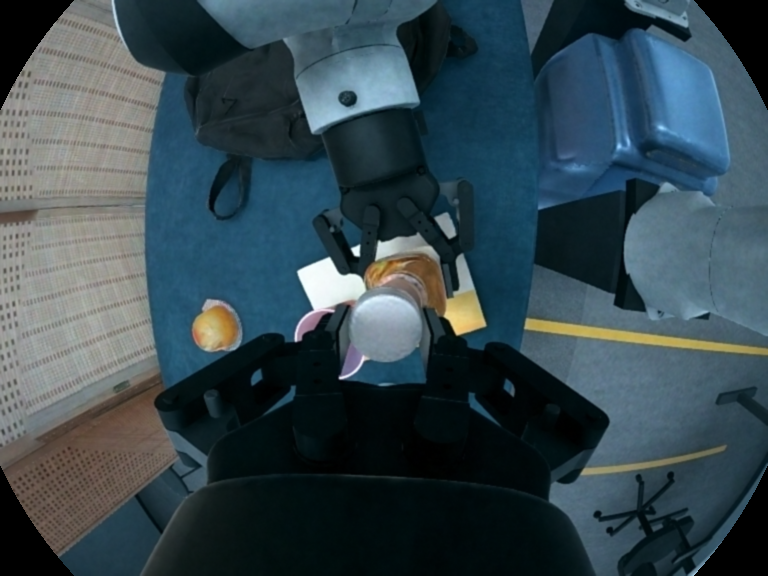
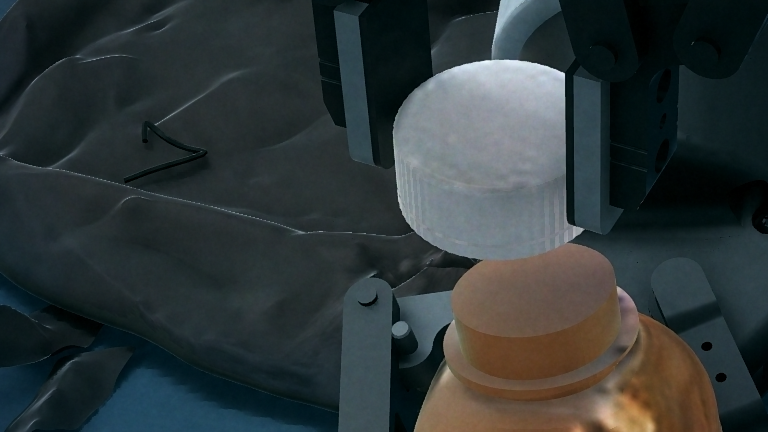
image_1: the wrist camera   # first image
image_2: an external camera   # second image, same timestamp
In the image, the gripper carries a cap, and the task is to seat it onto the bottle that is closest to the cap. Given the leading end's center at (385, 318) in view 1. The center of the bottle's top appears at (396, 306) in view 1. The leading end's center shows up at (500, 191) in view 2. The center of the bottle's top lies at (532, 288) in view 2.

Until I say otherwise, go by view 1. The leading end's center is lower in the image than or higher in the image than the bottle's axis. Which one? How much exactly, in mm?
Lower, 1.5 mm

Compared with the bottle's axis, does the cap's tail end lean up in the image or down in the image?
Down

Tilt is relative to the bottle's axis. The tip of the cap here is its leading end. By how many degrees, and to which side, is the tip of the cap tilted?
10.8° to the left

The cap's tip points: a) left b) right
a
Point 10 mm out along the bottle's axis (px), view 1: (393, 310)
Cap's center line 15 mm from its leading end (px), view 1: (385, 329)
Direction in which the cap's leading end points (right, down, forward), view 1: [0.02, -0.28, 0.96]
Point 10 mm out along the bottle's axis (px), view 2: (524, 245)
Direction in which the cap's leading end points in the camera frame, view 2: [0.07, 0.74, 0.67]
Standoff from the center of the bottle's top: 23.0 mm
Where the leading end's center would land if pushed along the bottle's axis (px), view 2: (520, 291)
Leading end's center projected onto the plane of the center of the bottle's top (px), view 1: (393, 308)
